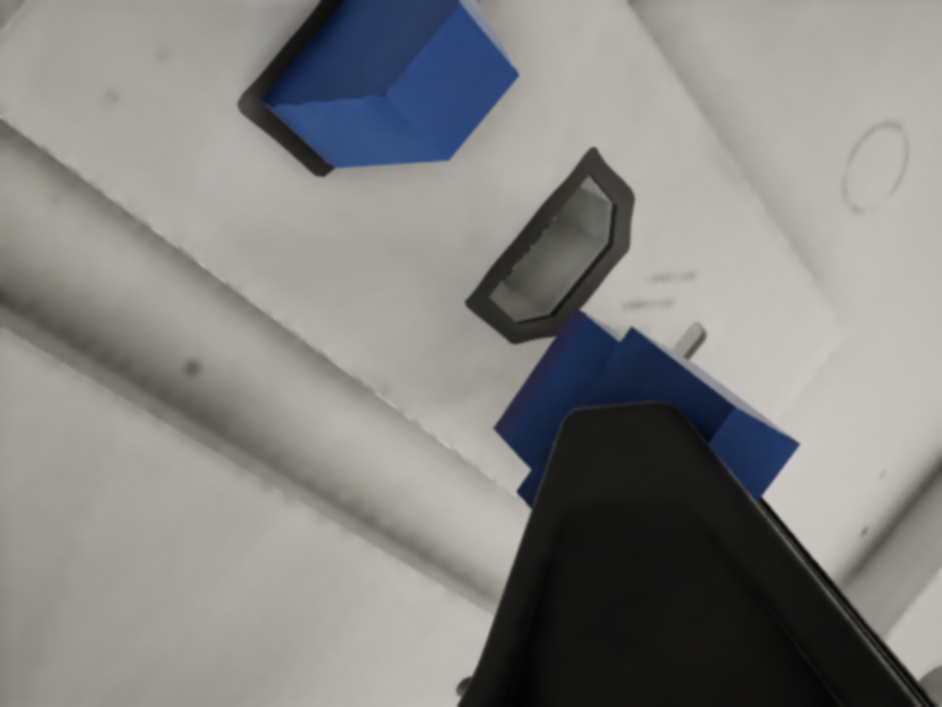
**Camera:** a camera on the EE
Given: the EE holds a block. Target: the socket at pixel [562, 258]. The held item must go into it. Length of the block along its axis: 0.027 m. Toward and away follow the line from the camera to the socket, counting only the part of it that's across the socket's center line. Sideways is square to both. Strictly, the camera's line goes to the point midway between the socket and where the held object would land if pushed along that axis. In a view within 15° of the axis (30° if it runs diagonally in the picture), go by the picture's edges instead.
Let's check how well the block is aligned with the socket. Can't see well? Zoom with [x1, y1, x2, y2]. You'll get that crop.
[220, 90, 720, 590]
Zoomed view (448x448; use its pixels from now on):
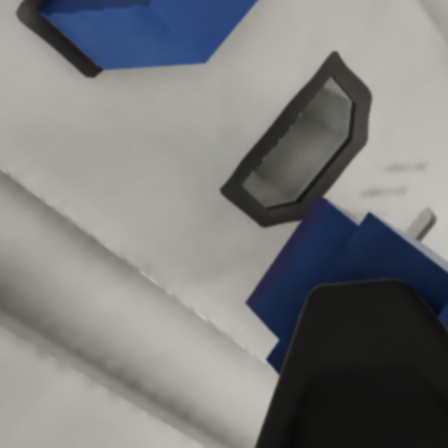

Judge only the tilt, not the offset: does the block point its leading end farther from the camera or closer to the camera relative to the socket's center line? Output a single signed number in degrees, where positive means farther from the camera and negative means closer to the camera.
1

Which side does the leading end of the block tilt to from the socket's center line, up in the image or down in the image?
up

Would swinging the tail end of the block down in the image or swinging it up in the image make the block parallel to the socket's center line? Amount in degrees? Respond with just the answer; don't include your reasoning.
up, 4°
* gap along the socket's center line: 8.7 mm
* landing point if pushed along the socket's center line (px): [264, 232]
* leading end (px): [301, 259]
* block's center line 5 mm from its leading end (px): [323, 279]
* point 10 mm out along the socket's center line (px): [353, 178]
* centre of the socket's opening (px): [306, 151]
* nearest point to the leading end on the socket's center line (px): [347, 174]
